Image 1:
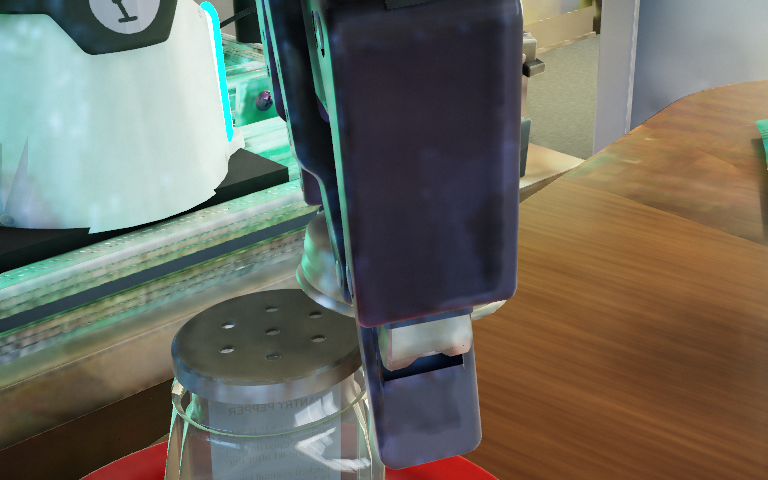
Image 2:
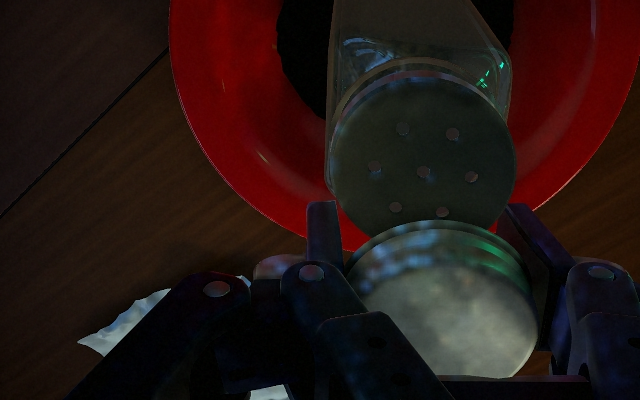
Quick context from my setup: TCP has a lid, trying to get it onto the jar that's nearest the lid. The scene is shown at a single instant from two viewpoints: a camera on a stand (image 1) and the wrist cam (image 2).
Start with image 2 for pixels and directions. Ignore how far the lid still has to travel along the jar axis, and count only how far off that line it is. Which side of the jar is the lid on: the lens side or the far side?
the far side
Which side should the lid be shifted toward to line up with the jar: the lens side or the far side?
the lens side
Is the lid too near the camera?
No
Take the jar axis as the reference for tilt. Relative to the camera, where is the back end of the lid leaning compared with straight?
Away from the camera
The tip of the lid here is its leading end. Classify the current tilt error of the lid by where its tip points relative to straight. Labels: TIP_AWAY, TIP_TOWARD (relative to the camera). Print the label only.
TIP_TOWARD
